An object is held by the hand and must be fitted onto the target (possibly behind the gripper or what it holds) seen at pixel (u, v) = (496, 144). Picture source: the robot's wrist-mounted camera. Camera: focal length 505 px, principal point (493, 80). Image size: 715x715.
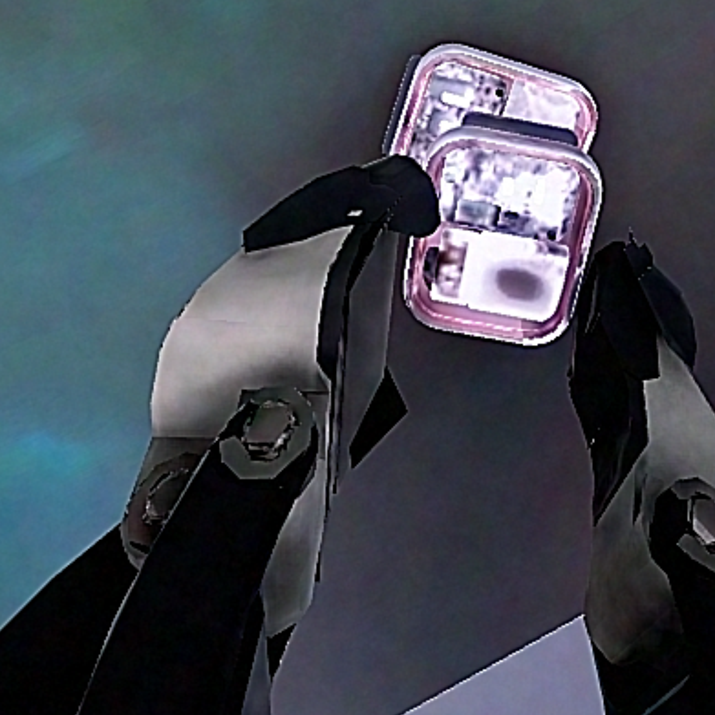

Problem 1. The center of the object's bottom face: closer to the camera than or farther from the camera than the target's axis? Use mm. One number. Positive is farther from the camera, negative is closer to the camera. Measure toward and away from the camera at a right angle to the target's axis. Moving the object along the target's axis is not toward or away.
16.2

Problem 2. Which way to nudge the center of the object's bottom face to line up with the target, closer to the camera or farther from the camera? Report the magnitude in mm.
closer, 16.2 mm

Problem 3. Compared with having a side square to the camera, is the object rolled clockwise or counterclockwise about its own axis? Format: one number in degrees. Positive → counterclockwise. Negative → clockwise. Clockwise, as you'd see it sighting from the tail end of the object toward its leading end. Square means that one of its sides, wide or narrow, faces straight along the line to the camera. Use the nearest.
-10

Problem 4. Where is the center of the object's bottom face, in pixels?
(500, 218)

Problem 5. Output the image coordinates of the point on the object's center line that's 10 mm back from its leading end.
(500, 240)

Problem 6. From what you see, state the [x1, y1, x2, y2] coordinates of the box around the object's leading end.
[413, 104, 594, 322]

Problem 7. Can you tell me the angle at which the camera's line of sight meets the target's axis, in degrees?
20°

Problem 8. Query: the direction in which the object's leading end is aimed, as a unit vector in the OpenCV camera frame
[0.02, -0.21, 0.98]

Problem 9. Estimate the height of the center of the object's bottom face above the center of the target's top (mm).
4.0 mm

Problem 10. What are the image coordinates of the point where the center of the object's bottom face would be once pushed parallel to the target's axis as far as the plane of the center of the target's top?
(498, 210)

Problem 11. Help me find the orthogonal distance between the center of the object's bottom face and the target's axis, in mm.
16.9 mm

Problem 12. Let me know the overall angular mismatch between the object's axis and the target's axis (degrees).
8°
